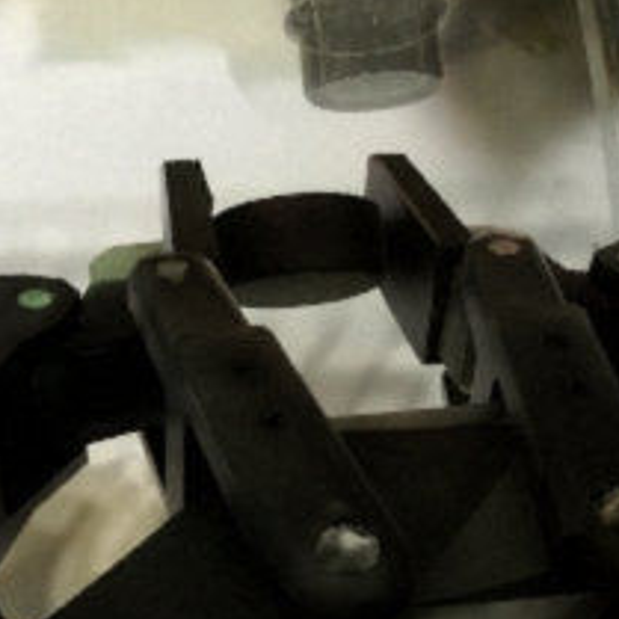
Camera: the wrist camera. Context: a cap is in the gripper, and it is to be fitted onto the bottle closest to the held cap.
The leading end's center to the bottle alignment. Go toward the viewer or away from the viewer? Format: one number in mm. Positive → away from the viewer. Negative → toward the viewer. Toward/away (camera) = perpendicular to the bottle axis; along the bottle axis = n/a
-6.9
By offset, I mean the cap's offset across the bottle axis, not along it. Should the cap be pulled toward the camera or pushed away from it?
pulled
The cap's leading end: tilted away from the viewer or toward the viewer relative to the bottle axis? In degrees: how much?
away, 7 deg
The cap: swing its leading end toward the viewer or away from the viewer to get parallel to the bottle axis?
toward
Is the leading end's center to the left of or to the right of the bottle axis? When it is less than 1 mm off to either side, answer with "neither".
left
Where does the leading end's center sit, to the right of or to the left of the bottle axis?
left
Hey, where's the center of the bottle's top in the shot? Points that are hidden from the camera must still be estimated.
x=374, y=94
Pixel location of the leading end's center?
x=293, y=219
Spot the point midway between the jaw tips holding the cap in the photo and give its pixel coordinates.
x=283, y=205
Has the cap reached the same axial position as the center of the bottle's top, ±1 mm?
no
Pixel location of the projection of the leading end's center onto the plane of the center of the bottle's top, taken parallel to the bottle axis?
x=286, y=113
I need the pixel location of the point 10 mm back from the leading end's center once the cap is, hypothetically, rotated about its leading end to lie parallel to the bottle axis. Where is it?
x=297, y=277
